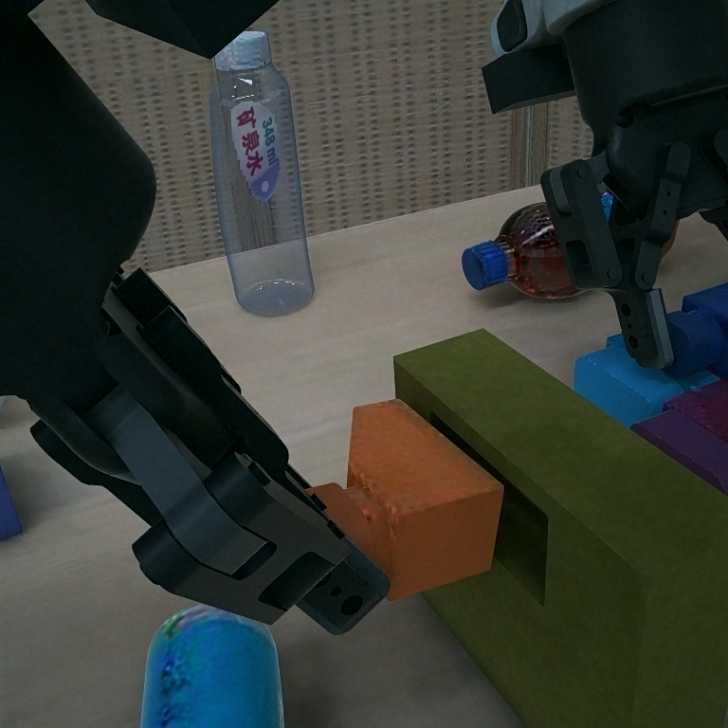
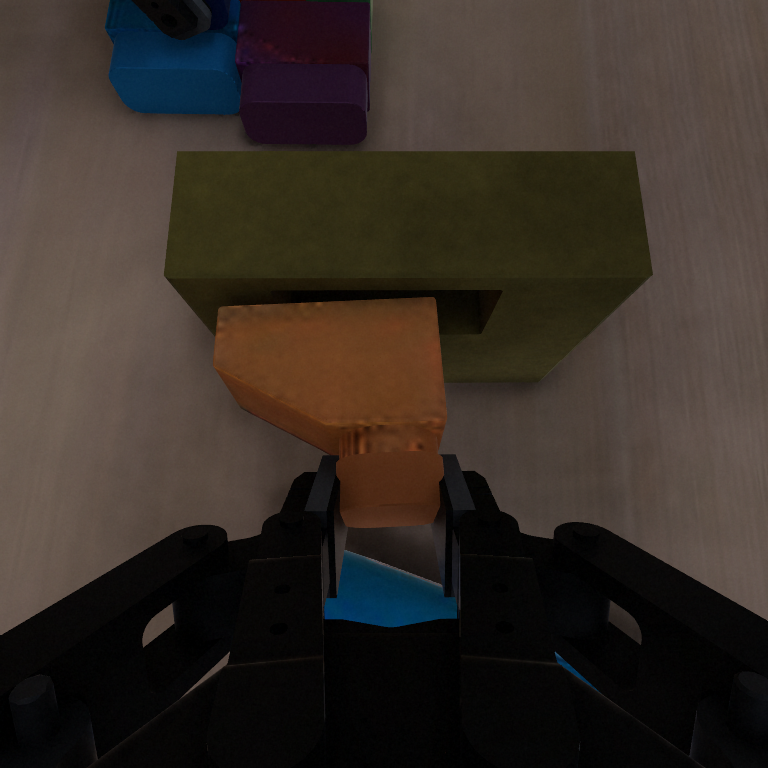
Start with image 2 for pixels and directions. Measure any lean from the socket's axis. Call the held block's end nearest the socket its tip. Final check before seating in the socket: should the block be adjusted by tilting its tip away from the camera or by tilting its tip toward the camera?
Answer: It should be adjusted by tilting its tip 10° toward the camera.

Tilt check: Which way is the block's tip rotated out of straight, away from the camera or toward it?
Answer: The tip is rotated 10° away from the camera.

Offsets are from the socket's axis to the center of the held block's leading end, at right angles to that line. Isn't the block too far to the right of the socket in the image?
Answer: No

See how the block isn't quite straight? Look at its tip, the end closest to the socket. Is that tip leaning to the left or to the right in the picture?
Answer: Left
